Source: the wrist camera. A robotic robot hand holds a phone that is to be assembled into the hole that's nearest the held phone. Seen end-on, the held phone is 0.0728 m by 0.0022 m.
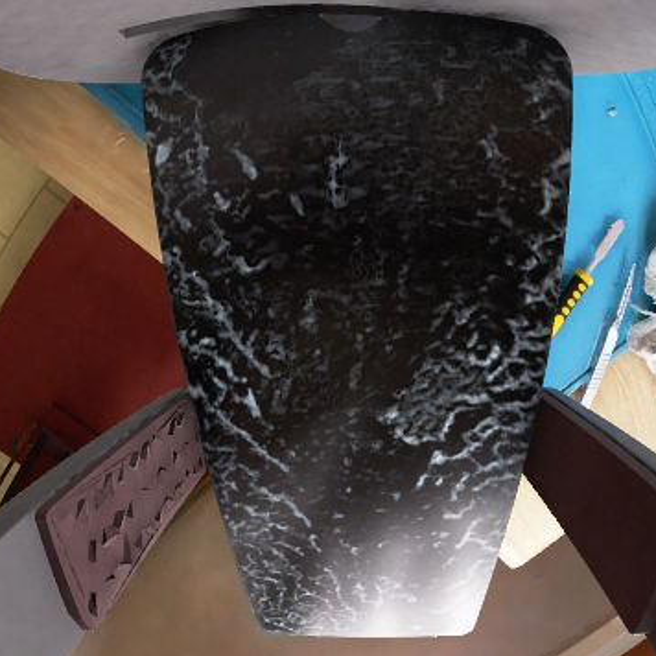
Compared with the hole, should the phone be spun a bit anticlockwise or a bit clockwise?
clockwise

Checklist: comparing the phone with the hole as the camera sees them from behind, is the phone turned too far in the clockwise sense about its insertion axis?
No

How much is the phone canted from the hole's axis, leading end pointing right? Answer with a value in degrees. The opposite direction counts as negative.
-0.2

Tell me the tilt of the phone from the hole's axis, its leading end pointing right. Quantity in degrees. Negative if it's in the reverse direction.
-0.2

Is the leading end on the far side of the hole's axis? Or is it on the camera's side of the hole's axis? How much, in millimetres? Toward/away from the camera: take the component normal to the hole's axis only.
2.0 mm to the camera's side

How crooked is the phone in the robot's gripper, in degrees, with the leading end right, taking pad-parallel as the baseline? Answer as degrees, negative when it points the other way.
-0.6

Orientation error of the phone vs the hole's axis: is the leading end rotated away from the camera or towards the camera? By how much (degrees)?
1.0 deg away

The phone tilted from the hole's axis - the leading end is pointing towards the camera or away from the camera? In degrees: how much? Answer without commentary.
1.0 deg away

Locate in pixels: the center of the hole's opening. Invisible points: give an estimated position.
(354, 9)

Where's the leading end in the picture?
(353, 11)

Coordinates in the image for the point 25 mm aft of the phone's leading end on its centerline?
(359, 142)

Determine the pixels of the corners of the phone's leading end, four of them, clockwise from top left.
(157, 39), (551, 29), (546, 32), (162, 42)

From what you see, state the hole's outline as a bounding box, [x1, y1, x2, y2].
[117, 30, 558, 46]

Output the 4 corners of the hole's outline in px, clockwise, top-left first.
(117, 30), (558, 42), (543, 46), (125, 38)

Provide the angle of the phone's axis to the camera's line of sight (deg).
67.3

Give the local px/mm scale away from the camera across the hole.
1.9

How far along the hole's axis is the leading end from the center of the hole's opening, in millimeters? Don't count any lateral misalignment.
1.1 mm

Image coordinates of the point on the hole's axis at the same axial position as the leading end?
(355, 15)

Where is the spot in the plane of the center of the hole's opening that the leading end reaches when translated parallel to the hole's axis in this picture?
(353, 6)
